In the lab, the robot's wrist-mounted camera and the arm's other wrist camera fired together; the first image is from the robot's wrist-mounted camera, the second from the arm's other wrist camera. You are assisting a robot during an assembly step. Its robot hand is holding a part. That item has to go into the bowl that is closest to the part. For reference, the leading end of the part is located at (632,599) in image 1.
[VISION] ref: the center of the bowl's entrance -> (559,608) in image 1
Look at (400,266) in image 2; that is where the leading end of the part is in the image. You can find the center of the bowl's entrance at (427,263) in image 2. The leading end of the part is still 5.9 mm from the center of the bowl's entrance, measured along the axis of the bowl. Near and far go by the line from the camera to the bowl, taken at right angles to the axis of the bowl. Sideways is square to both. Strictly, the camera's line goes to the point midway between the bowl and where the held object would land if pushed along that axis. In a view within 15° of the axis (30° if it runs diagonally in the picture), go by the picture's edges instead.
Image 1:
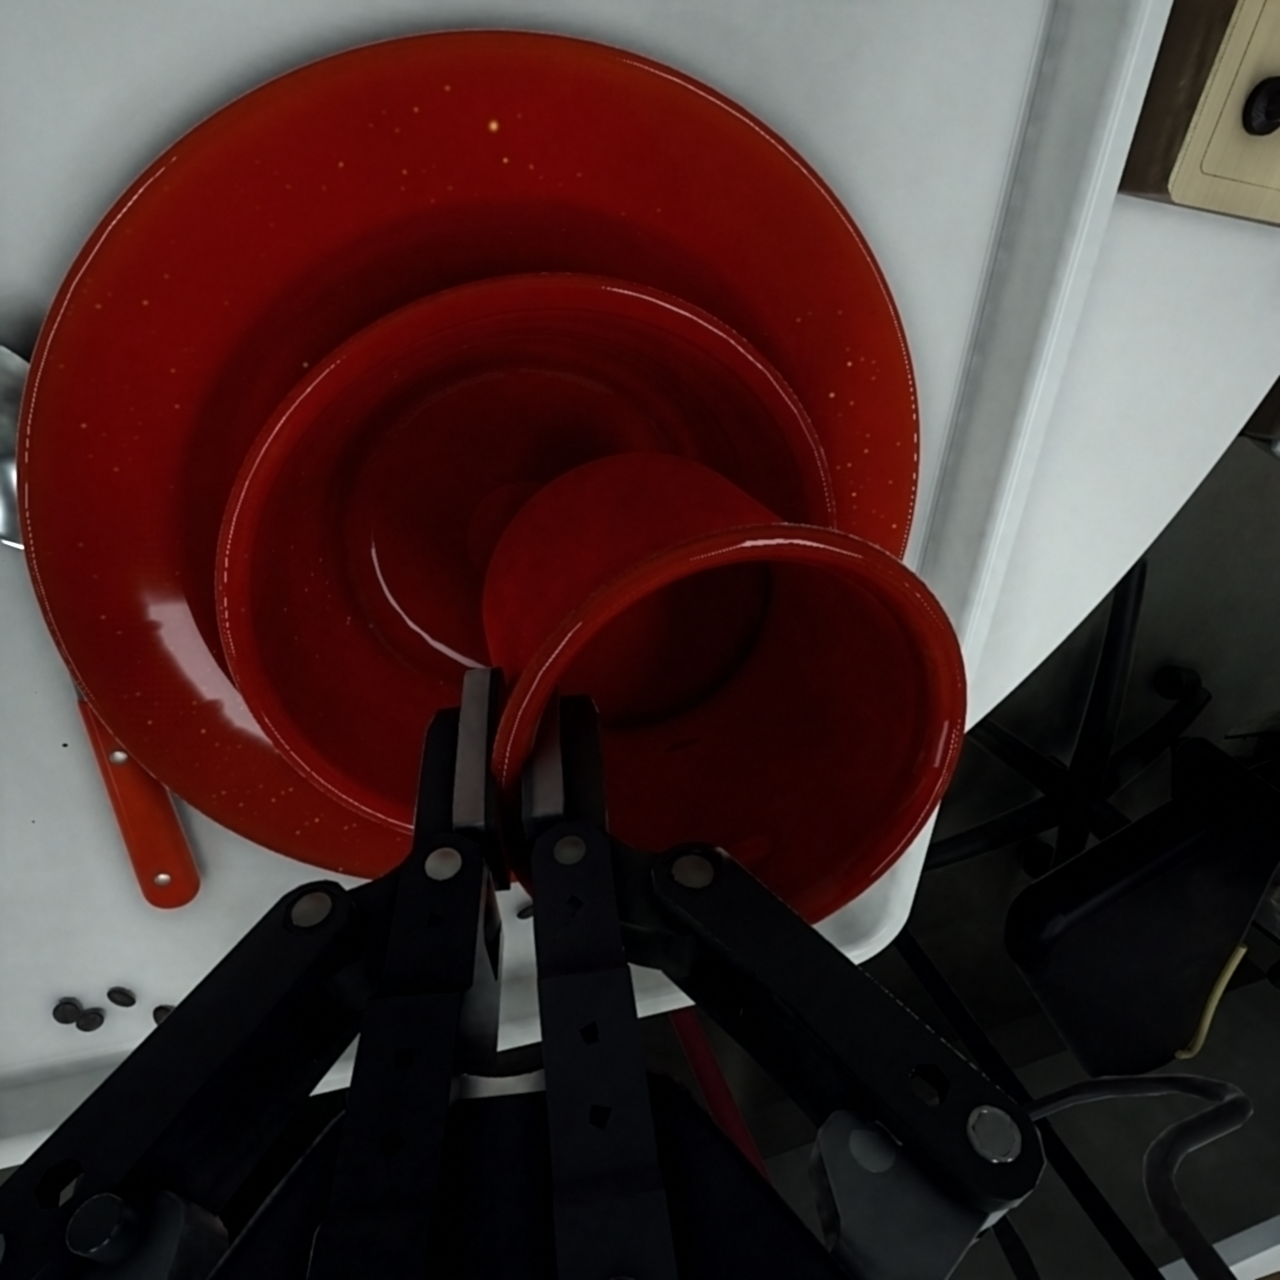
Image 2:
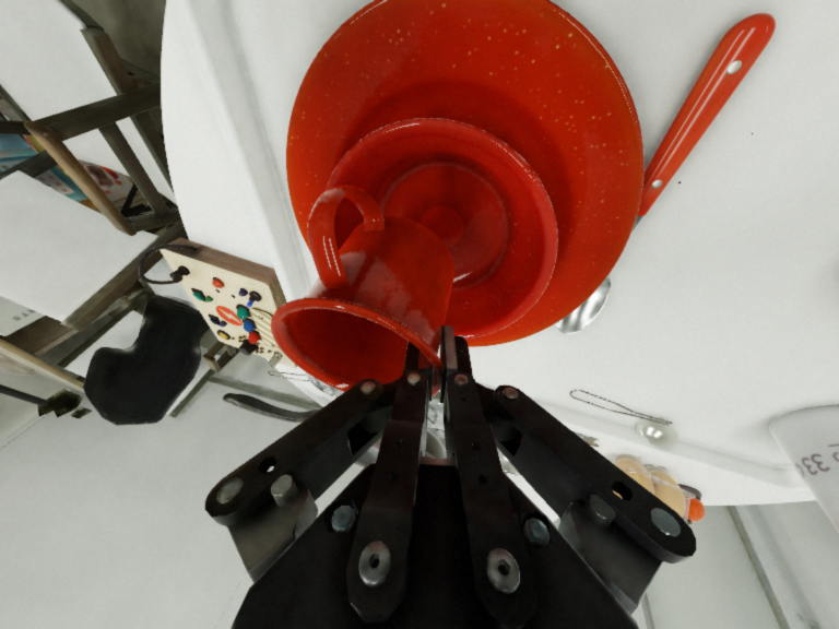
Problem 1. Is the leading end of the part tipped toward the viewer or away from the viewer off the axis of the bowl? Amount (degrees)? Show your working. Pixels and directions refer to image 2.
If it were straight, the part would be seen about 39° from end-on
It's seen about 42° from end-on
Its back end leans 42 - 39 = 3° away from the viewer, so its leading end points toward the viewer
Final answer: 3° toward
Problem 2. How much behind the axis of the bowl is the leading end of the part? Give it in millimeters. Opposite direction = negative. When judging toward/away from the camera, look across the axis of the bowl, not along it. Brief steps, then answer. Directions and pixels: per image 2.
Image 2: leading end at (400,266), bowl at (427,263)
Image 1: leading end at (632,599), bowl at (559,608)
Let g be the gap along the axis, d the offset away from image 2's camera, and s the offset to the right in image 2
s ≈ -16.1 mm
In image 2 it looks 10.2 mm out along the axis: 0.58 g + 0.81 d + 0.06 s = 10.2
In image 1 it looks 6.2 mm out along the axis: 0.5 g - 0.64 d - 0.58 s = 6.2
Solving: g = 5.9 mm, d = 9.5 mm
Final answer: +9.5
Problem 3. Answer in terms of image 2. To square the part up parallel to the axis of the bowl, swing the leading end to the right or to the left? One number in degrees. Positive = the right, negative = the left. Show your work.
Leading end at (400,266)
50 mm back along its center line: (377,318)
If it were straight, that would be at (372,313)
The difference has a component of 6.1 px to the right
At about 1.72 px/mm, that's 6.1 / 1.72 = 3.5 mm
Its back end leans asin(3.5 / 50) = 4° that way, so its leading end points to the left
Final answer: +4
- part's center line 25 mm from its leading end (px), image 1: (658,638)
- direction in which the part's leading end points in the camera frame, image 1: [-0.26, -0.42, 0.87]
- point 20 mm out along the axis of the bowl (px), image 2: (420,279)
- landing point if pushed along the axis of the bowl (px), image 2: (402,262)
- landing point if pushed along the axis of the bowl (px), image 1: (626,589)
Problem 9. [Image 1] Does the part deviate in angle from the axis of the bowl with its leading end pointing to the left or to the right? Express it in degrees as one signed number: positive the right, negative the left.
0
